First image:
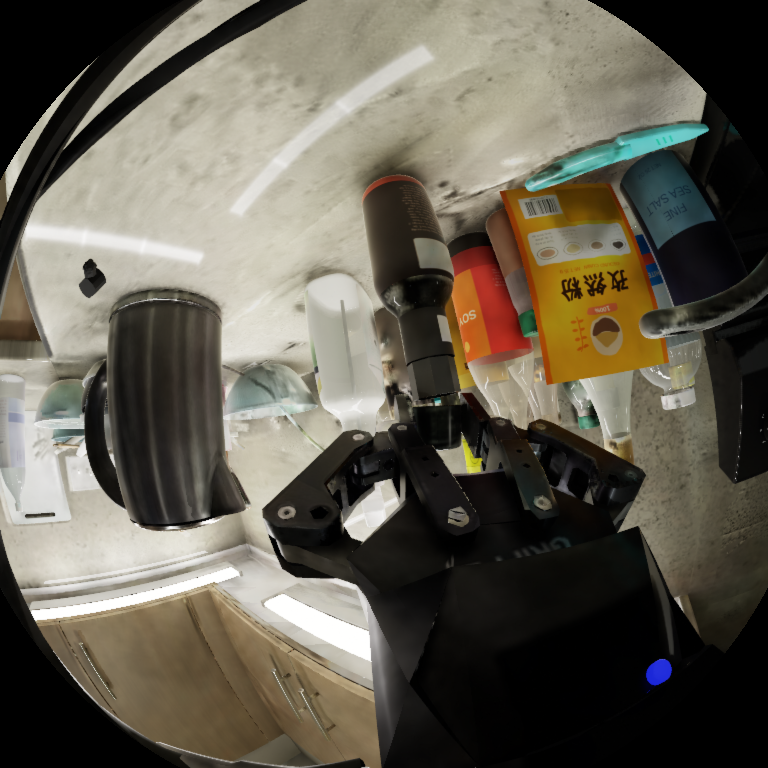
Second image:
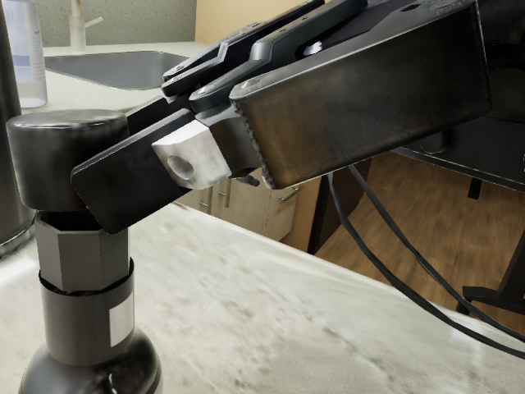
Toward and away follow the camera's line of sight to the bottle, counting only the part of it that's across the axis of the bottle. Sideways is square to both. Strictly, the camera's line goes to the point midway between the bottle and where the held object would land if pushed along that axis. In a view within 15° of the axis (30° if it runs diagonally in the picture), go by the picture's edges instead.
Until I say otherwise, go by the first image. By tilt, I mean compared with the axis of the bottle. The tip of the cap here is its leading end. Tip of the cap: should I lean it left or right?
Left.

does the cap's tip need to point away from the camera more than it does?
yes

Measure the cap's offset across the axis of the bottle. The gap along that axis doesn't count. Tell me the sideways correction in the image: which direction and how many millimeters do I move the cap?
Right, 3.7 mm

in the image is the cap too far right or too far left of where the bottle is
too far left

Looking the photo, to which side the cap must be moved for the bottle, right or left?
Right
